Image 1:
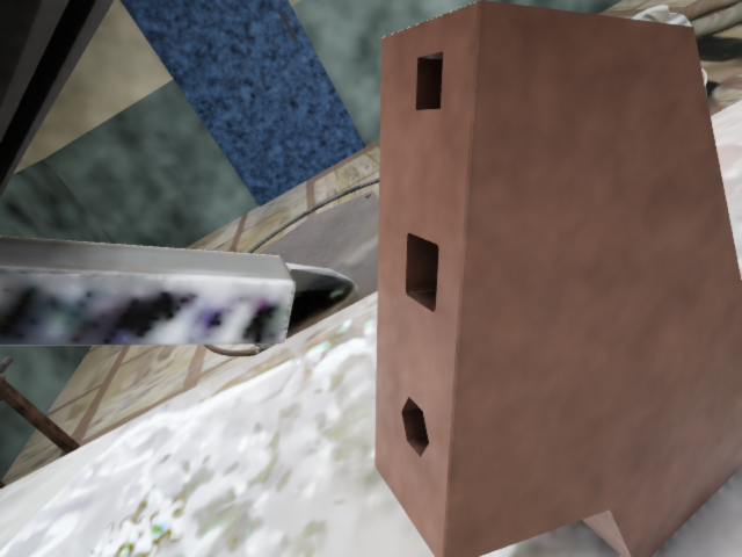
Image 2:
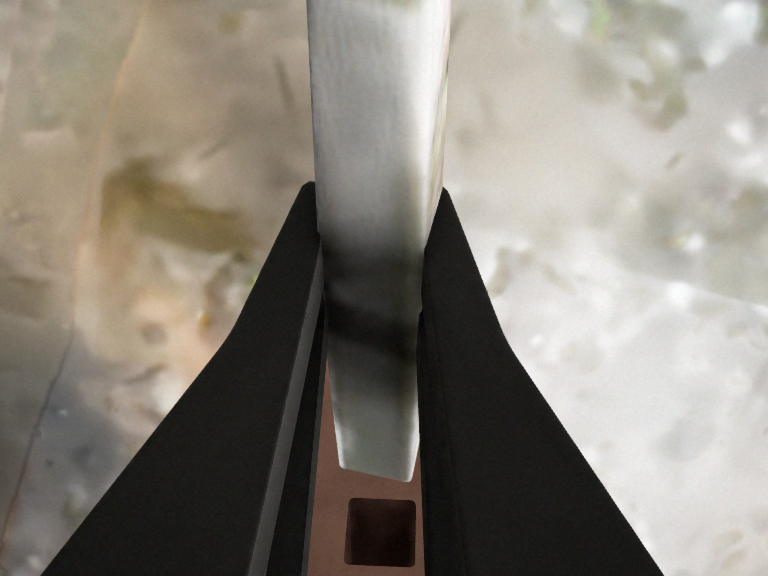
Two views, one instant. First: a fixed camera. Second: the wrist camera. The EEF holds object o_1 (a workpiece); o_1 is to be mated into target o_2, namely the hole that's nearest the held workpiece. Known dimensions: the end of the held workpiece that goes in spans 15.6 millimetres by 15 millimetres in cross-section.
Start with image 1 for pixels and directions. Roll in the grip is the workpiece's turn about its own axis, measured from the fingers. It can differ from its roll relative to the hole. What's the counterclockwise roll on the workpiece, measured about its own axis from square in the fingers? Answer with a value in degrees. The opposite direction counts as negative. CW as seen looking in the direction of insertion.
-12
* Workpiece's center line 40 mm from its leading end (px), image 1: (77, 293)
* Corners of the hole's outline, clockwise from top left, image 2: (348, 497), (416, 500), (415, 567), (343, 564)

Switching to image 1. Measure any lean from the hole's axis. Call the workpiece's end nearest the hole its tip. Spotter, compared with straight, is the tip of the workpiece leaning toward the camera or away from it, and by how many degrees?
Away from the camera, 3°

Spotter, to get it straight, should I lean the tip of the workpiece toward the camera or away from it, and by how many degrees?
Toward the camera, 3°

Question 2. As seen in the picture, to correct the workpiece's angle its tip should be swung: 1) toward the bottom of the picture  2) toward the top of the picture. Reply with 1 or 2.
2

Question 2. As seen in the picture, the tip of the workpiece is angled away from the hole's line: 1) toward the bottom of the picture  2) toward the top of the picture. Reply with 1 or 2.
1
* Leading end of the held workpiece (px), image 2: (382, 442)
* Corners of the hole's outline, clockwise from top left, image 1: (407, 232), (439, 245), (435, 313), (405, 294)
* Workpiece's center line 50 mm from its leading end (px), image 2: (382, 319)
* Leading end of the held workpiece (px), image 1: (284, 298)
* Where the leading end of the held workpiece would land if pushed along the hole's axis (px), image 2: (381, 519)
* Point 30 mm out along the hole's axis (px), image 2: (382, 465)

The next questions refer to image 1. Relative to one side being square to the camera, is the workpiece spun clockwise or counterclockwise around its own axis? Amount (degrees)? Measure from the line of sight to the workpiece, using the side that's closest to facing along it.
Clockwise, 27°

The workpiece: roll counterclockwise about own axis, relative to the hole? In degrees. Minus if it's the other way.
-10
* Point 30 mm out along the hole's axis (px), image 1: (302, 284)

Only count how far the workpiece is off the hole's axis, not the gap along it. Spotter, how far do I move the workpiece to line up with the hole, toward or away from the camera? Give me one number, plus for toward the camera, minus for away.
+0.9 mm
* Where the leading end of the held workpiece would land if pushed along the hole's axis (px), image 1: (420, 283)
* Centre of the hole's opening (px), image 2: (380, 531)
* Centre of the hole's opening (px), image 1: (420, 271)
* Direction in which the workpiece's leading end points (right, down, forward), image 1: [0.91, 0.04, 0.42]
